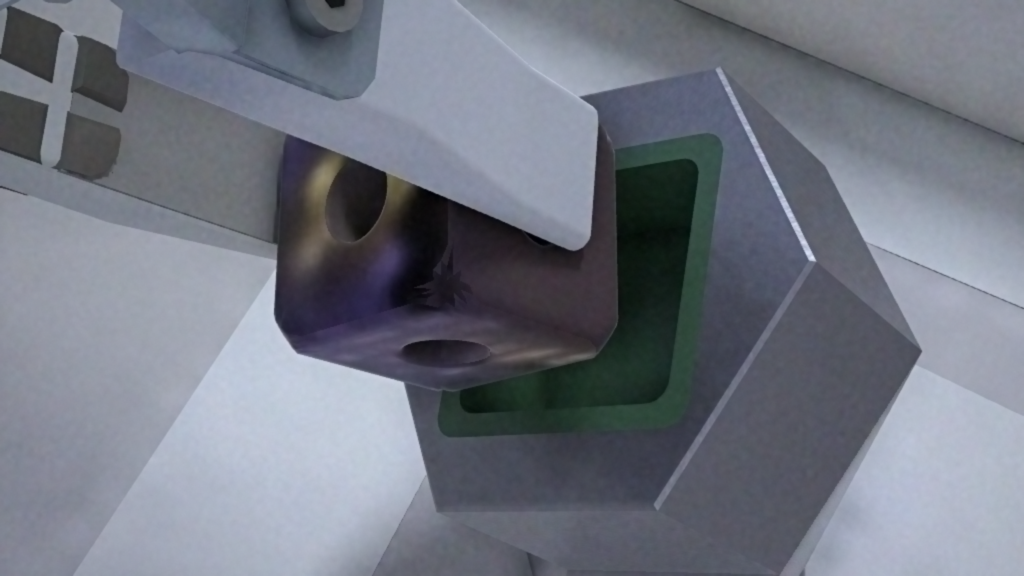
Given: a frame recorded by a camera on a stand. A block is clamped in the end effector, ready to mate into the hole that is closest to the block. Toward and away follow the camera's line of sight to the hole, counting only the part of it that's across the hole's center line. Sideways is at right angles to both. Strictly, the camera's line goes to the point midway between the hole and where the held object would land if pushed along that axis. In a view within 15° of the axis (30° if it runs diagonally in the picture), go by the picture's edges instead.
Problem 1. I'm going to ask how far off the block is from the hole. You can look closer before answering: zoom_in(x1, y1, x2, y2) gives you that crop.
zoom_in(310, 30, 800, 520)
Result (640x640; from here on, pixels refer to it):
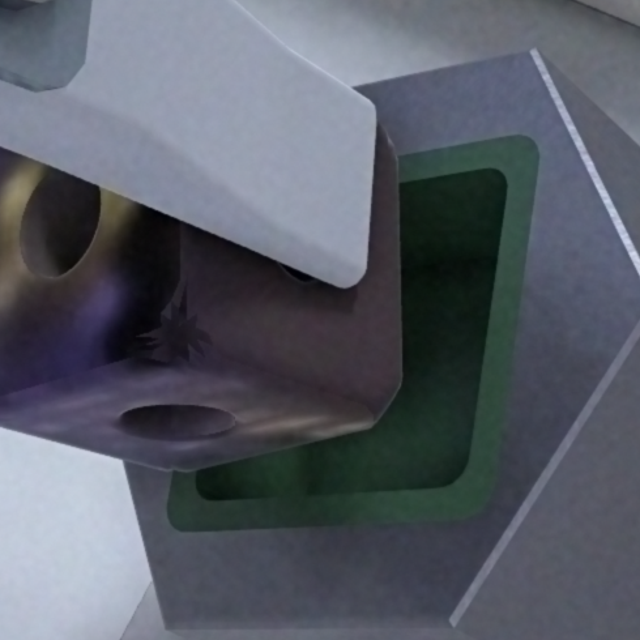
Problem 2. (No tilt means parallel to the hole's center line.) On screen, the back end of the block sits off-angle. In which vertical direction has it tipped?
Down
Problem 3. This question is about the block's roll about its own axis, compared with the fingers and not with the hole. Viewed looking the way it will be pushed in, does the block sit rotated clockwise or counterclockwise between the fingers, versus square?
counterclockwise
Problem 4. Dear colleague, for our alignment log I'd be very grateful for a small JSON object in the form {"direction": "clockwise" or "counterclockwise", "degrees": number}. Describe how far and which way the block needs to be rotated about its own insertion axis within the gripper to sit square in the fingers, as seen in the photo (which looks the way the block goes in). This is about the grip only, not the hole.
{"direction": "clockwise", "degrees": 6}
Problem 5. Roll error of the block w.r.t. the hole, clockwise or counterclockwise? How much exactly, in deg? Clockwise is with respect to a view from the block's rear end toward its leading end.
6° counterclockwise
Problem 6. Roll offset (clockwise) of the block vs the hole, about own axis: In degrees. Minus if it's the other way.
-6
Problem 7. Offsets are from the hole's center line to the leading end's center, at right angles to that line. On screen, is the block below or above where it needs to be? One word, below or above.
below
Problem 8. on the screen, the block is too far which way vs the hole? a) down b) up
a
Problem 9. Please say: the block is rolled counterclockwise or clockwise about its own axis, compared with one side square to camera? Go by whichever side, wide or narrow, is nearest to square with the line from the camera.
counterclockwise
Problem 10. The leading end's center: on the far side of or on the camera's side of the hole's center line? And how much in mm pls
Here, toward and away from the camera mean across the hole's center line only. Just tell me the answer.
0.3 mm to the far side
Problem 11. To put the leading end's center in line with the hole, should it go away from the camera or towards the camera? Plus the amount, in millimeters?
0.3 mm towards
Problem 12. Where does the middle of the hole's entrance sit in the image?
[347, 336]
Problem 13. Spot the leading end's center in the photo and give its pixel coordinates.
[290, 305]
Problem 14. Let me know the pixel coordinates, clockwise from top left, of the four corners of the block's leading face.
[184, 204], [406, 124], [412, 423], [180, 478]
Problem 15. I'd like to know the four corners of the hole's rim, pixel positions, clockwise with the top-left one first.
[247, 209], [511, 163], [465, 486], [190, 502]
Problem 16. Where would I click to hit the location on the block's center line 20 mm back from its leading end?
[161, 257]
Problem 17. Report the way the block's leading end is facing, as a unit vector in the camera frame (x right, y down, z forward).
[0.68, 0.24, 0.70]
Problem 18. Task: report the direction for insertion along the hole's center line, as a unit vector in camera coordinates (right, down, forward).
[0.60, 0.38, 0.70]
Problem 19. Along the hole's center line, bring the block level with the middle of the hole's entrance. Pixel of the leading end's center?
[342, 340]
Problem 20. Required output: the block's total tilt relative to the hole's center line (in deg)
9
